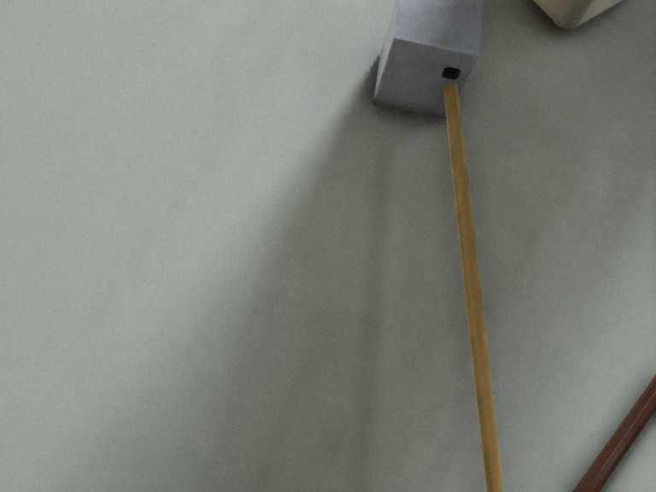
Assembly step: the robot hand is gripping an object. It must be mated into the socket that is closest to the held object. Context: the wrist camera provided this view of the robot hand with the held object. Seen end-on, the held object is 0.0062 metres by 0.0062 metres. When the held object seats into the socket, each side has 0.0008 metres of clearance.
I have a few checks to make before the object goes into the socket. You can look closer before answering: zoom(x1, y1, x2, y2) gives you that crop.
zoom(400, 40, 500, 140)
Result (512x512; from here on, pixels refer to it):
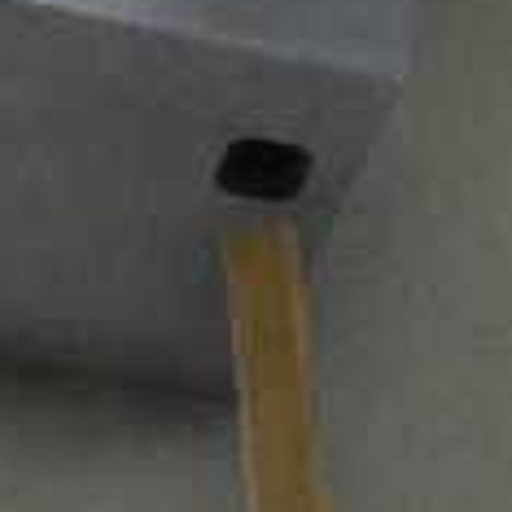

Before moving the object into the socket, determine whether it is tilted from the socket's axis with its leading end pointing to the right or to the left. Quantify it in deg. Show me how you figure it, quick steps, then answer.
Leading end at (260, 243)
20 mm back along its center line: (280, 421)
If it were straight, that would be at (242, 432)
The difference has a component of 36.1 px to the right
At about 11.96 px/mm, that's 36.1 / 11.96 = 3.0 mm
Its back end leans asin(3.0 / 20) = 9° that way, so its leading end points to the left
So: 9° left

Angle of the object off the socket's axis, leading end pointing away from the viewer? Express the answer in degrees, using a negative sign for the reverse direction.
4

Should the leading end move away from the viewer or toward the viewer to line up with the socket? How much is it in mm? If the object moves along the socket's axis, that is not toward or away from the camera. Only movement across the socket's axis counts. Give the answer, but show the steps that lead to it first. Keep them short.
Leading end at (260, 243), socket at (263, 170)
Gap along the axis ≈ 8.5 mm
Pushed straight in, it lands at (267, 166)
Its miss has a component of 4.1 px toward the viewer
Scale that way ≈ 7.5 px/mm
Offset = 4.1 / 7.5 = 0.5 mm
So: 0.5 mm away

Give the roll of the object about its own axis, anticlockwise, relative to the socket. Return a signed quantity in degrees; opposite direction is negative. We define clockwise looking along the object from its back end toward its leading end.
21

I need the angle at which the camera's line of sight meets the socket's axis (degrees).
50

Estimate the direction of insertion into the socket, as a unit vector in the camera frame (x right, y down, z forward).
[0.15, -0.91, 0.39]

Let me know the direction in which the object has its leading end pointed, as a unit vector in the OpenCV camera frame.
[0.01, -0.88, 0.48]

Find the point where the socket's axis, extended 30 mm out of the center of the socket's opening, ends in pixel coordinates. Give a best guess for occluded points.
(237, 450)

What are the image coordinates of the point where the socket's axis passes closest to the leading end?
(256, 247)
